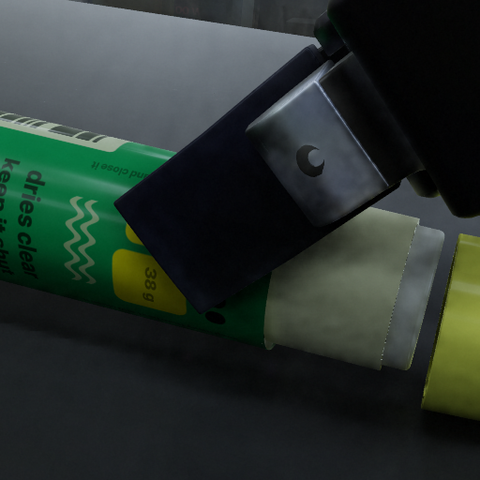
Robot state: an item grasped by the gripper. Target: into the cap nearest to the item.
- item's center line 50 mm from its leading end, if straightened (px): (154, 248)
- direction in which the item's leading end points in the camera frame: [0.96, 0.26, -0.10]
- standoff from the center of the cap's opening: 2.8 mm
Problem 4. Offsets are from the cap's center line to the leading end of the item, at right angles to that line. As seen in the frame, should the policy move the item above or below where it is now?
Below
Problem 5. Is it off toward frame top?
Yes
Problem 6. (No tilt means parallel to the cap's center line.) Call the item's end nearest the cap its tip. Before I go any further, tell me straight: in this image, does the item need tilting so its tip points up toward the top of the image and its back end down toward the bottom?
Yes
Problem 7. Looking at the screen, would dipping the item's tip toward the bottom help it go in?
No
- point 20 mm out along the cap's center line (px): (327, 299)
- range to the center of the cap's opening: 14.2 cm
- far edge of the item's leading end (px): (426, 303)
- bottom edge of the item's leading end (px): (408, 371)
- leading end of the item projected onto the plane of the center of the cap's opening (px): (443, 305)
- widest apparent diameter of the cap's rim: 162 px
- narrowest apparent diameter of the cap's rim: 3 px
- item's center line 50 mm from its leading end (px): (156, 235)
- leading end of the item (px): (427, 302)
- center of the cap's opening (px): (439, 322)
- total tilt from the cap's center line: 3 degrees
